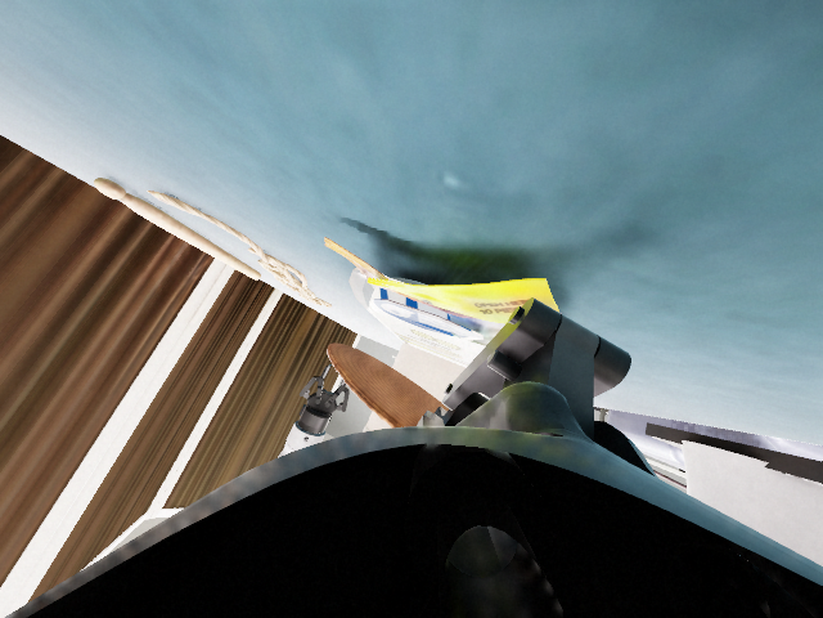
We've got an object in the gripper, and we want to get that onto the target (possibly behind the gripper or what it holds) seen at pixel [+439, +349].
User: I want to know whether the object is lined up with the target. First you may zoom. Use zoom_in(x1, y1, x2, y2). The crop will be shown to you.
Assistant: zoom_in(230, 178, 670, 618)
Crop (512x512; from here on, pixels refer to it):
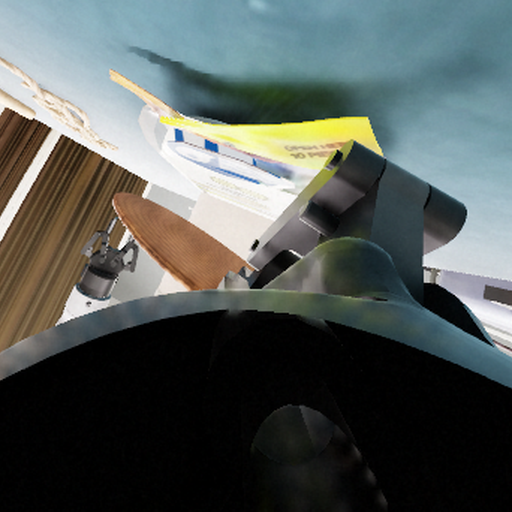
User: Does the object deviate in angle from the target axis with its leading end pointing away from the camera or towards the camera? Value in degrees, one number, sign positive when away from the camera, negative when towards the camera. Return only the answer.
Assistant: -4
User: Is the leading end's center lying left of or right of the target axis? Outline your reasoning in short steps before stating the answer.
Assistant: Leading end at (218, 258), target at (244, 199)
Gap along the axis ≈ 44.2 mm
Pushed straight on, it lands at (242, 197)
Its miss has a component of 2.4 px left
Scale that way ≈ 1.41 px/mm
Offset = 2.4 / 1.41 = 1.7 mm
Final answer: Left
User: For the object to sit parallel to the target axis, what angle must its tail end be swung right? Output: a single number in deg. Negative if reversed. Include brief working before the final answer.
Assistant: Leading end at (218, 258)
10 mm back along its center line: (210, 271)
If it were straight, that would be at (213, 273)
The difference has a component of 3.2 px left
At about 1.51 px/mm, that's 3.2 / 1.51 = 2.1 mm
Its tail end leans asin(2.1 / 10) = 12° that way, so its leading end points right
Final answer: 12
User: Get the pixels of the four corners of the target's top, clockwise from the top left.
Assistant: (138, 136), (363, 220), (296, 230), (198, 191)
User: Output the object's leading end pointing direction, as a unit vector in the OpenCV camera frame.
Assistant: [0.56, -0.82, 0.12]
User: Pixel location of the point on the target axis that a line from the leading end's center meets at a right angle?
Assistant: (221, 258)
